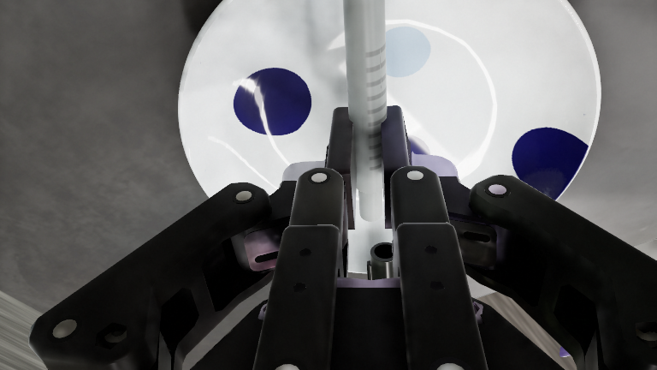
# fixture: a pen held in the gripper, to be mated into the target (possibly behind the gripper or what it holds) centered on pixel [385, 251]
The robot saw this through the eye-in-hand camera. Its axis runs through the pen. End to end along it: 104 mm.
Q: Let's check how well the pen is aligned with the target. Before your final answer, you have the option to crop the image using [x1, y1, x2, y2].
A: [290, 110, 480, 300]
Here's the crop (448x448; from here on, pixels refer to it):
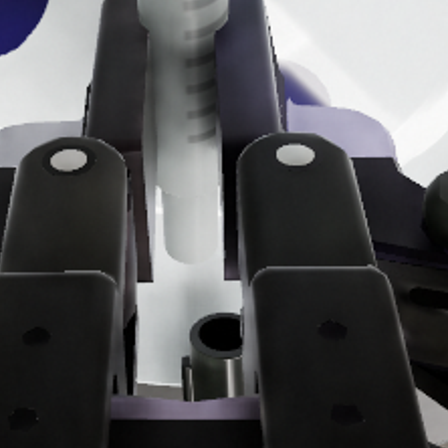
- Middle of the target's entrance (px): (224, 333)
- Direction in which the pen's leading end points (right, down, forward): [0.08, 0.65, 0.75]
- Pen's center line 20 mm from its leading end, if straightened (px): (186, 135)
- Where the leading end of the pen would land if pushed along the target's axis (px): (194, 342)

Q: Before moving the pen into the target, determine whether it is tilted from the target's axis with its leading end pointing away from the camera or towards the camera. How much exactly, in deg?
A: 16 deg away

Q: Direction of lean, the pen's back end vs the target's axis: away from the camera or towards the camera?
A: Towards

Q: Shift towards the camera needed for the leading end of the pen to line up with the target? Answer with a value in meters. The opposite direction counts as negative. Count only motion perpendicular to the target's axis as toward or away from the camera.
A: -0.002

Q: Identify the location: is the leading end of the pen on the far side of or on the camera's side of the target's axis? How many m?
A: 0.002 m to the camera's side
